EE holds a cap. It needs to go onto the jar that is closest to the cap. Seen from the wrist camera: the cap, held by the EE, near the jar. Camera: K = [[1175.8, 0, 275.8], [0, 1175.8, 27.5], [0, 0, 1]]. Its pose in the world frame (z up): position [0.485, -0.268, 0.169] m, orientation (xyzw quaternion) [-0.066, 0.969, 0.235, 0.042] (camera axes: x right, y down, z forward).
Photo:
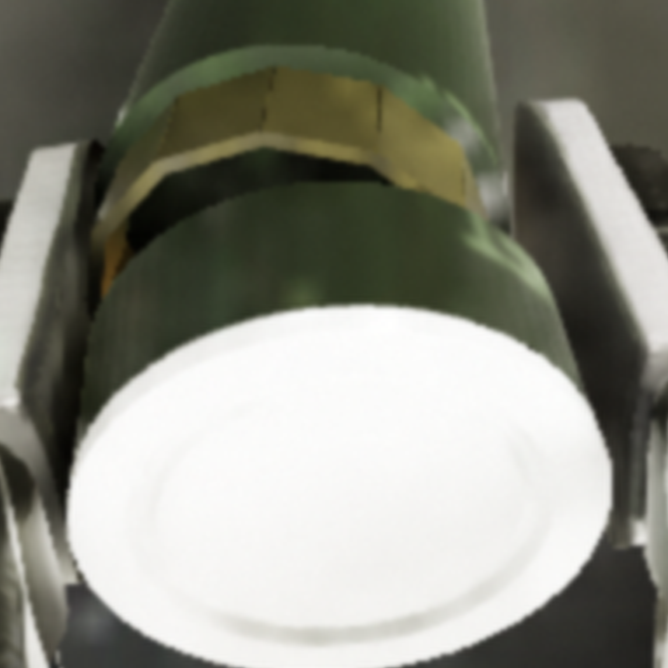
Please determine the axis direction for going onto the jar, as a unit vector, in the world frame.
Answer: [0.00, 0.00, -1.00]

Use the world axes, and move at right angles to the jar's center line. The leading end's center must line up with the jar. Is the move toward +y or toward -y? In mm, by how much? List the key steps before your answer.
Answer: Move to the right ≈ -3.9 mm, along [-1.00, -0.02, 0.00]
Move away from the viewer ≈ -1.8 mm, along [-0.02, 1.00, 0.00]
y: -3.9 × -0.02 + -1.8 × 1.0 = -1.7 mm
Answer: 1.7 mm -y

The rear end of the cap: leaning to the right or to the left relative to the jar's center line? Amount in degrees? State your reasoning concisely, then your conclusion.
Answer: Leading end at (325, 369)
10 mm back along its center line: (335, 469)
If it were straight, that would be at (315, 462)
The difference has a component of 21.3 px to the right
At about 13.16 px/mm, that's 21.3 / 13.16 = 1.6 mm
Its rear end leans asin(1.6 / 10) = 9° that way, so its leading end points to the left
Answer: 9° right

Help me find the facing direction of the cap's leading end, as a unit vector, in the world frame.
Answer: [0.16, -0.05, -0.99]

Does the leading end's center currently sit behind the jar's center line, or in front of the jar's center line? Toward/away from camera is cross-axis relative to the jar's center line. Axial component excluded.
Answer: behind

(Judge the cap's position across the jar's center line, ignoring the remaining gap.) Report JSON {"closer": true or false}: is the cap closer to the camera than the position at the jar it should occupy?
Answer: {"closer": false}

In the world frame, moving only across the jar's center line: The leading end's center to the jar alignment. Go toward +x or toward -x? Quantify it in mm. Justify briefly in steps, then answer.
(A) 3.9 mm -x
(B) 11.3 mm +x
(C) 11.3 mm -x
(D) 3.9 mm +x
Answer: Move to the right ≈ -3.9 mm, along [-1.00, -0.02, 0.00]
Move away from the viewer ≈ -1.8 mm, along [-0.02, 1.00, 0.00]
x: -3.9 × -1.0 + -1.8 × -0.02 = 3.9 mm
Answer: D

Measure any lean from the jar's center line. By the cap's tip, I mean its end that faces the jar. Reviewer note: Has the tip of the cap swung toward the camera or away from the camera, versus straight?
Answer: The tip has swung 3° toward the camera.

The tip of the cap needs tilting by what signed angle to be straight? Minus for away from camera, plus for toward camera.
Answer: -3°
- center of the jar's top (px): (287, 311)
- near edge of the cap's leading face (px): (355, 180)
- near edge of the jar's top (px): (308, 134)
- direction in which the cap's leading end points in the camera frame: [-0.04, -0.51, 0.86]
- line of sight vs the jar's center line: 41°
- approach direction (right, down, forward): [0.11, -0.45, 0.89]
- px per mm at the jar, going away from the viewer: 9.0
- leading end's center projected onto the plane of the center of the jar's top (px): (328, 334)
